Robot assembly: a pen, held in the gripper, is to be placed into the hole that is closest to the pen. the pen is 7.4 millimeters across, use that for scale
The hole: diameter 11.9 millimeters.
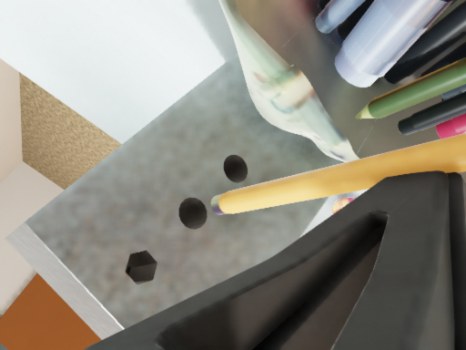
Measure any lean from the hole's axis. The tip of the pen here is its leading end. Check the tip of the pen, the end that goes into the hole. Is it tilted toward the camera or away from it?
Toward the camera

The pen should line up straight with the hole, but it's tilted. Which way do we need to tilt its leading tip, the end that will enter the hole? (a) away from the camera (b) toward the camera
a

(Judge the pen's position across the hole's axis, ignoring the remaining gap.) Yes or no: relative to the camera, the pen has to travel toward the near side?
No

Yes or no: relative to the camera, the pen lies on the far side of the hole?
No

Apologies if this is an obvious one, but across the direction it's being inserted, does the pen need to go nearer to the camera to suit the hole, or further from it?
further

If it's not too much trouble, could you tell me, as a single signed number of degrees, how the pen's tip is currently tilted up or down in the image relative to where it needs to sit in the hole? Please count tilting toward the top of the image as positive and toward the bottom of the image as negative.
+4°
